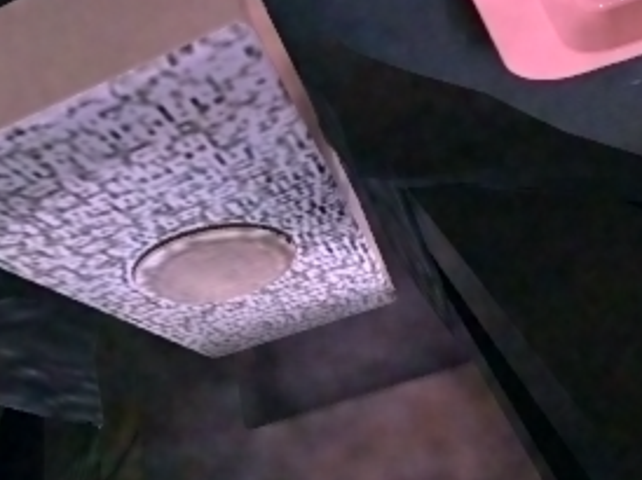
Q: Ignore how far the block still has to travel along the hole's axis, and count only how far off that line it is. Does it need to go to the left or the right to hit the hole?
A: right
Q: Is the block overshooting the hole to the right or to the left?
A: left
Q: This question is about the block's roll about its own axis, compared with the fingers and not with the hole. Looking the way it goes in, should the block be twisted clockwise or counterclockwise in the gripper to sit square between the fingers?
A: It should be twisted counterclockwise in the gripper.
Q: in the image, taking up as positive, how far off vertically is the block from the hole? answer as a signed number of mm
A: +8.3 mm
